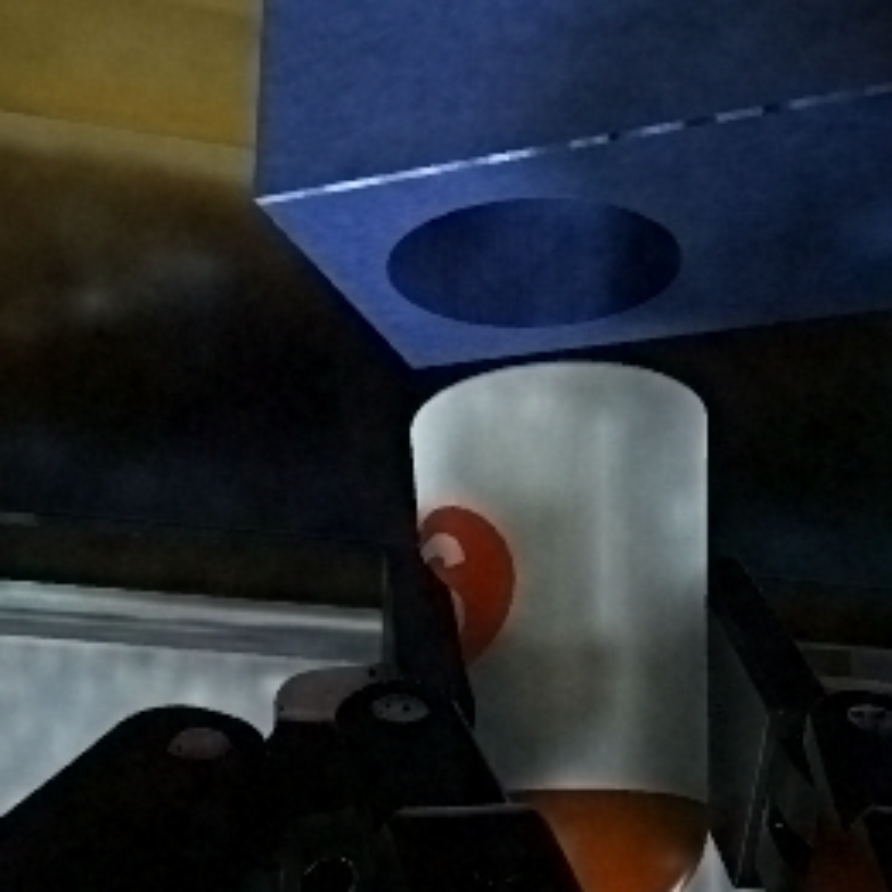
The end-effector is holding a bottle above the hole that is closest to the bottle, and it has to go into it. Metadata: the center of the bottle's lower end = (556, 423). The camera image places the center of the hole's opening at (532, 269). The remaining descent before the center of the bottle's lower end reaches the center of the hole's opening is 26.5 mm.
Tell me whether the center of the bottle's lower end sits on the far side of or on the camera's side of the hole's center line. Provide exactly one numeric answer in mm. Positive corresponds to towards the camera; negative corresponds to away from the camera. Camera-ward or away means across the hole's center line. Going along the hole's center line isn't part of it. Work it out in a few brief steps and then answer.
Leading end at (556, 423), hole at (532, 269)
Gap along the axis ≈ 26.5 mm
Pushed straight in, it lands at (555, 220)
Its miss has a component of 47.6 px towards the camera
Scale that way ≈ 3.55 px/mm
Offset = 47.6 / 3.55 = 13.4 mm
Answer: 13.4
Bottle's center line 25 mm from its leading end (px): (564, 624)
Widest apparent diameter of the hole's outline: 295 px
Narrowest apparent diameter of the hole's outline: 129 px
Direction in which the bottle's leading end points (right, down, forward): [0.02, -0.95, 0.31]
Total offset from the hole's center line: 13.7 mm
